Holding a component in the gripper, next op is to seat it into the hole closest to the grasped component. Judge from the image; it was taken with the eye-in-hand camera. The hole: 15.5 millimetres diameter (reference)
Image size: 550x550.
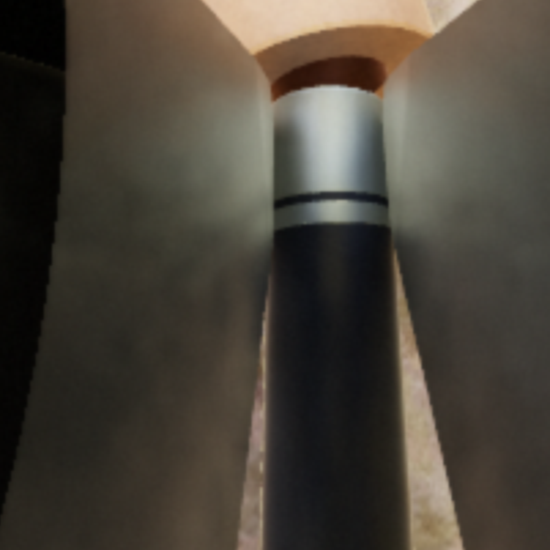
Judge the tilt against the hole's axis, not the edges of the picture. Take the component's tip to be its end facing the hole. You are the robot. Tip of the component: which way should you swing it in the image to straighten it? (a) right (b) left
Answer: b
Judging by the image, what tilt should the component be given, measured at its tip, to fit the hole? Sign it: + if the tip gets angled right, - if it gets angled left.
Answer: -10.6°
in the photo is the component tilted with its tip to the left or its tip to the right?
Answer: right
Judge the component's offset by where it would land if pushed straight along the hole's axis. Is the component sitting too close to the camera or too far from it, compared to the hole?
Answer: Too close
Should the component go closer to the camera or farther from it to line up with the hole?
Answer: Farther
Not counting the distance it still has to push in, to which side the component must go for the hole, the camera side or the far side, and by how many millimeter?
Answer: To the far side, 1.7 mm.
